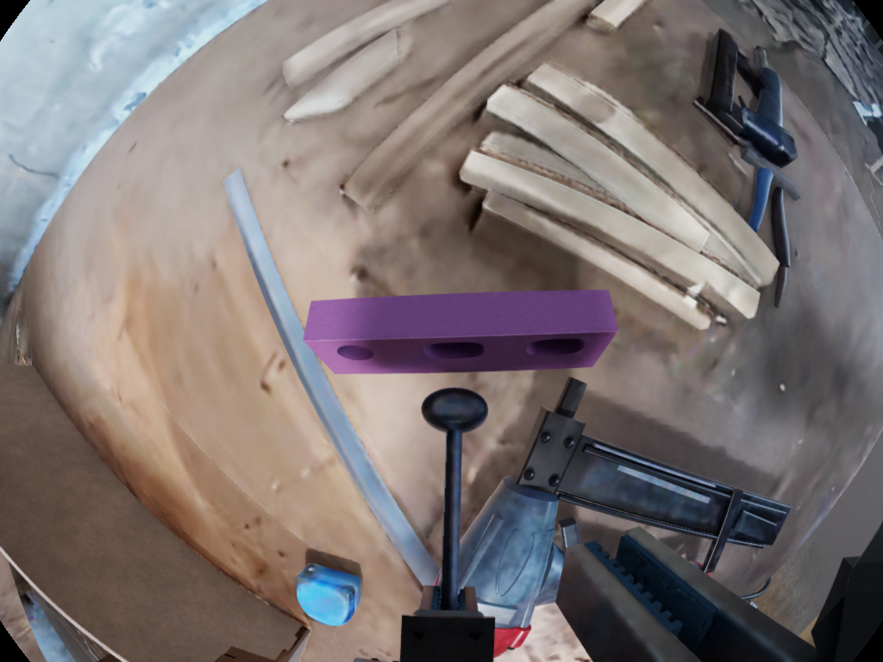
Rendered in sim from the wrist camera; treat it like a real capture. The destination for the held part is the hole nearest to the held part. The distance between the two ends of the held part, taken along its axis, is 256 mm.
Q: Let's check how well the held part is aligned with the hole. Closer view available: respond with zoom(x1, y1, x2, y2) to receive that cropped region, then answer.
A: zoom(230, 242, 650, 662)
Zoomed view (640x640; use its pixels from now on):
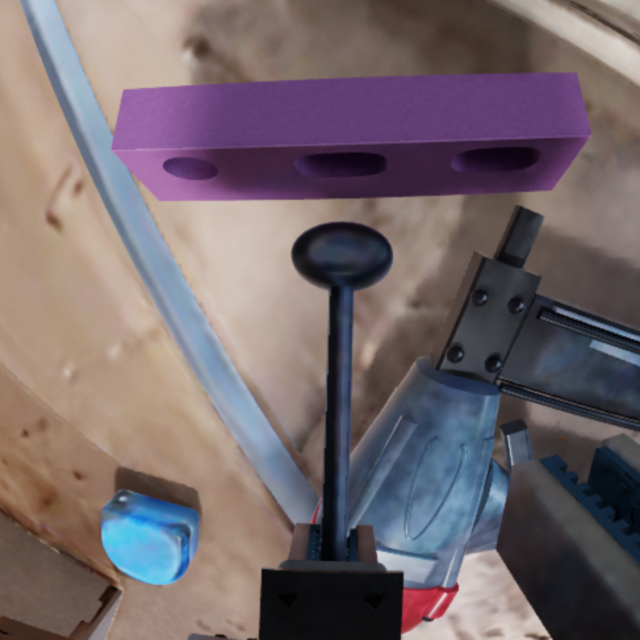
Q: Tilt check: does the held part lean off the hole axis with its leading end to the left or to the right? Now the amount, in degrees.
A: Right, 1 degree
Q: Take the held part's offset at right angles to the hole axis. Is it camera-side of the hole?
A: Yes.
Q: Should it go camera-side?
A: No.
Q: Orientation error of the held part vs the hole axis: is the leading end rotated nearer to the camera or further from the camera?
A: Further
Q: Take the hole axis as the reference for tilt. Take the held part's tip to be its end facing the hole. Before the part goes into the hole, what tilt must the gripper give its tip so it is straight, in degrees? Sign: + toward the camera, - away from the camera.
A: +4°
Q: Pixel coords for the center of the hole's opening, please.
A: (341, 165)
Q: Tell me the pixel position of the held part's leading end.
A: (342, 226)
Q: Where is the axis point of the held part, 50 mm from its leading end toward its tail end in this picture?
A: (338, 351)
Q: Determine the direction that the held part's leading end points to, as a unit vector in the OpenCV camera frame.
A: [0.04, -0.85, 0.52]
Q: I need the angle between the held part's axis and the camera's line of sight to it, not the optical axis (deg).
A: 68 degrees
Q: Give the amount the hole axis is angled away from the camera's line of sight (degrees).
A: 66 degrees
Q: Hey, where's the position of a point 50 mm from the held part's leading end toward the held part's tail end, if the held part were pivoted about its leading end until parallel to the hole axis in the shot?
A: (342, 353)
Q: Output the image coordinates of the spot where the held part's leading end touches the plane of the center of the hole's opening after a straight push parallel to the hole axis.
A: (342, 152)
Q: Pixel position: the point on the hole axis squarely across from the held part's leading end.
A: (341, 235)
